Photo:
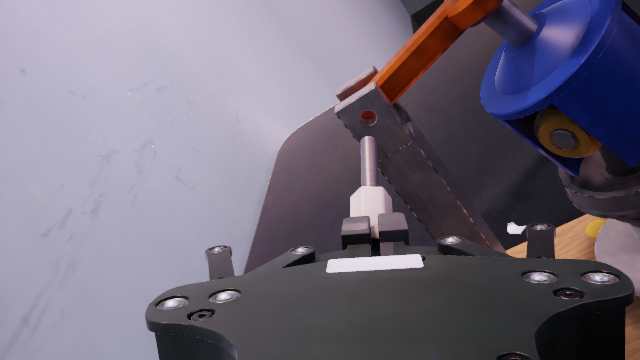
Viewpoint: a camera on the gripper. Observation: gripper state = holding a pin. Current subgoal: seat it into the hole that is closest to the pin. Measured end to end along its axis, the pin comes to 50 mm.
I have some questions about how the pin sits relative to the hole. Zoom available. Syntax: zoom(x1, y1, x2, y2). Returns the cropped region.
zoom(320, 80, 440, 200)
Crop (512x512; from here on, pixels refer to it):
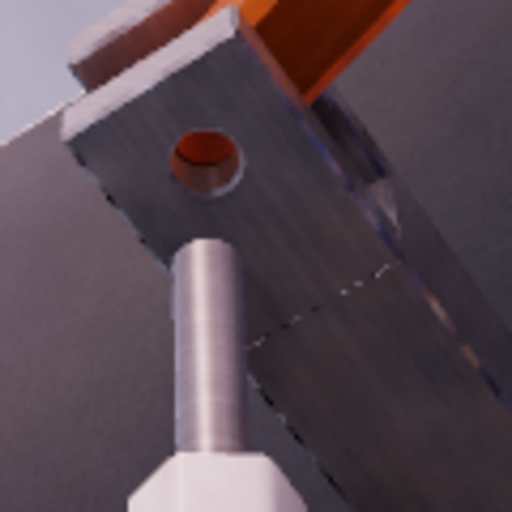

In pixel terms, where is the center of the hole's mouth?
(205, 162)

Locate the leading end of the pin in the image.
(207, 256)

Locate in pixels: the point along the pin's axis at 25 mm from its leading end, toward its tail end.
(214, 471)

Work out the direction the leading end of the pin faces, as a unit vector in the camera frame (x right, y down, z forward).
[0.04, -0.74, 0.67]

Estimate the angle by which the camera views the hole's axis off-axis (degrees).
27°

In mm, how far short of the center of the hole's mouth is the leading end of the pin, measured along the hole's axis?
18 mm

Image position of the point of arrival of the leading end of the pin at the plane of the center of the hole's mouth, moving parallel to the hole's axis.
(204, 161)

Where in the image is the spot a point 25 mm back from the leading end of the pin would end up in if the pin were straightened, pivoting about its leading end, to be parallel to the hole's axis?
(211, 414)

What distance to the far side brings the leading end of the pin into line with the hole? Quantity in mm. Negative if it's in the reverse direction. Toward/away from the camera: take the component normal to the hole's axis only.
0

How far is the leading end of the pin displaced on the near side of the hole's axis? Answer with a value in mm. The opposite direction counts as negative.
0

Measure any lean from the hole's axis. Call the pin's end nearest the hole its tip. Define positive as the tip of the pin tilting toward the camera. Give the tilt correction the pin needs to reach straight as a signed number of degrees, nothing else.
-14

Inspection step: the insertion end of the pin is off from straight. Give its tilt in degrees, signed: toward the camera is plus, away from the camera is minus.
14°
